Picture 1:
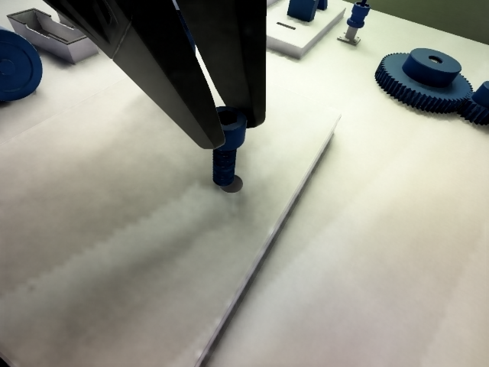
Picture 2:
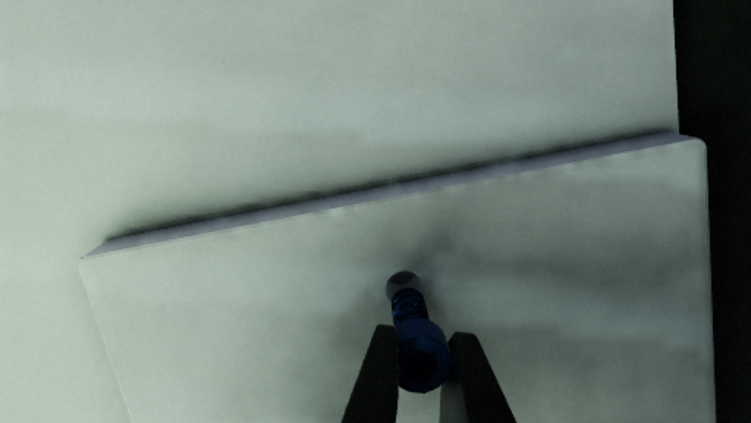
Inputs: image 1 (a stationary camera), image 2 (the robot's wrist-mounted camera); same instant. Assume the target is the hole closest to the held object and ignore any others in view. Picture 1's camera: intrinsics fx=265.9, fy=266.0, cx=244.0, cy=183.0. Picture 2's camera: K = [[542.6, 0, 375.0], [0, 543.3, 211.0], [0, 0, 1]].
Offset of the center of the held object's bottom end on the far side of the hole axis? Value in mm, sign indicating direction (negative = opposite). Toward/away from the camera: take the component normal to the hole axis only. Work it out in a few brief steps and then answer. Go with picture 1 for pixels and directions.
Picture 1: leading end at x=223, y=178, hole at x=230, y=183
Picture 2: leading end at x=407, y=302, hole at x=404, y=288
Let g be the gap along the axis, d the offset away from picture 1's camera, and s the offset to the right in picture 1
s ≈ -3.0 mm
In picture 1 it looks 1.3 mm out along the axis: 0.62 g + 0.78 d + 0.02 s = 1.3
In picture 2 it looks -0.1 mm across the axis (right is positive): -0.9 d - 0.44 s = -0.1
Solving: g = 0.2 mm, d = 1.6 mm
=> +1.6
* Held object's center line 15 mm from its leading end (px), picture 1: x=224, y=149
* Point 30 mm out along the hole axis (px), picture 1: x=238, y=119
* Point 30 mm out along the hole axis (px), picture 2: x=419, y=349
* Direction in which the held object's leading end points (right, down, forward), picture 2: [-0.03, -0.28, 0.96]
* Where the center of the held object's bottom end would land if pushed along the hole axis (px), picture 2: x=407, y=301
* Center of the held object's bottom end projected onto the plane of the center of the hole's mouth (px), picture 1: x=223, y=179
